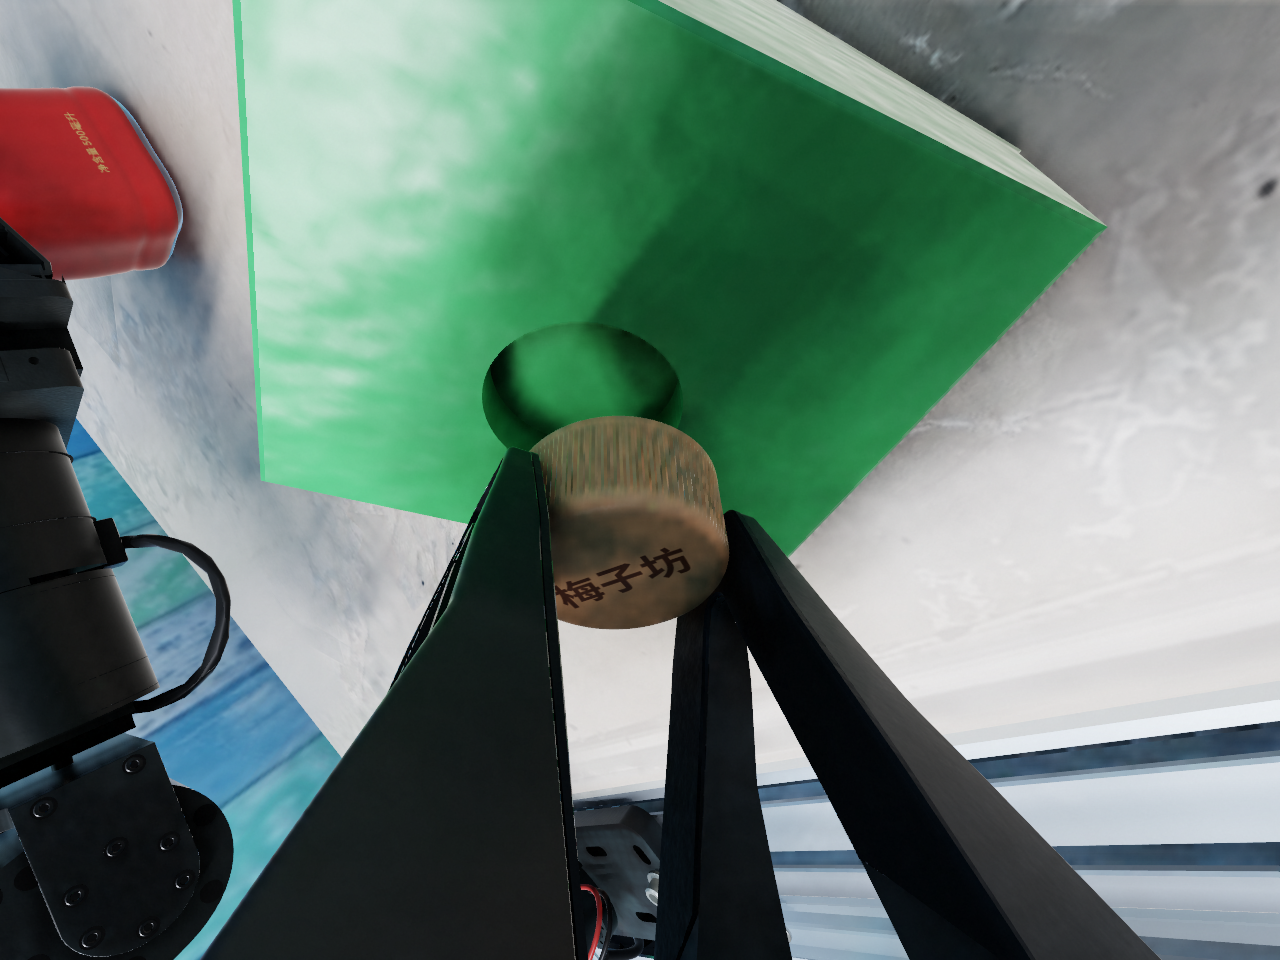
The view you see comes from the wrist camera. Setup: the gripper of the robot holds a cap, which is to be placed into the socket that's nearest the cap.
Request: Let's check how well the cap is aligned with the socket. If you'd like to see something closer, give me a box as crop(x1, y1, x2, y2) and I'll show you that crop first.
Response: crop(320, 170, 830, 680)
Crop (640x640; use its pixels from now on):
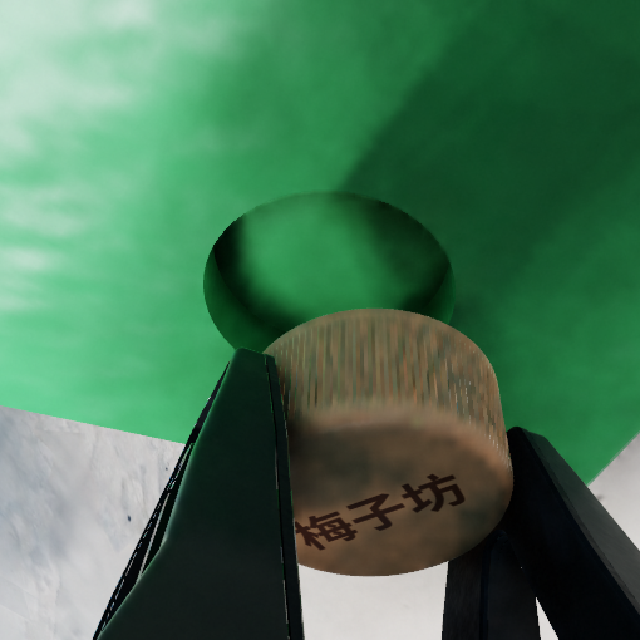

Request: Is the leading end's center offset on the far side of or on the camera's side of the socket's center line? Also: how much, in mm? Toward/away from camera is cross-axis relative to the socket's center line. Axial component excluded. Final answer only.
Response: 3.2 mm to the far side

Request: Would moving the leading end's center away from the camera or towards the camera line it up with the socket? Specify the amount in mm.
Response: 3.2 mm towards

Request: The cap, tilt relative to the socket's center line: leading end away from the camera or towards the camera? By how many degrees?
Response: 2° away

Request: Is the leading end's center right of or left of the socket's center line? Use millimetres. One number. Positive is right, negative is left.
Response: 5.4

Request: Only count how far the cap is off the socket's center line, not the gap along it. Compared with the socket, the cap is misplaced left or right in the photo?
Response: Right

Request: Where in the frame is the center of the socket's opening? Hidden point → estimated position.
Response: [330, 299]

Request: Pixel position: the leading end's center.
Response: [372, 404]

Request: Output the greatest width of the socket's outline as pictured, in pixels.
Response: 252

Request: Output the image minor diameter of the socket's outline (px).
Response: 193

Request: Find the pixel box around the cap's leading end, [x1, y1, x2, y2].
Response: [245, 306, 497, 482]

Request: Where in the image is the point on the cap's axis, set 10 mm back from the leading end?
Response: [374, 470]

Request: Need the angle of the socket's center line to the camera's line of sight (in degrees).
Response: 41

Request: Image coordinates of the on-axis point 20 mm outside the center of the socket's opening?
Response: [325, 416]

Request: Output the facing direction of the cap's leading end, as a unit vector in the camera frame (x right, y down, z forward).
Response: [-0.05, -0.71, 0.70]

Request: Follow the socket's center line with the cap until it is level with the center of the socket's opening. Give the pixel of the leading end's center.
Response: [371, 318]

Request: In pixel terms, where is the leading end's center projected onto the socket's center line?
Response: [326, 385]

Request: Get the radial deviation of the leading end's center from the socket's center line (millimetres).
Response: 6.3
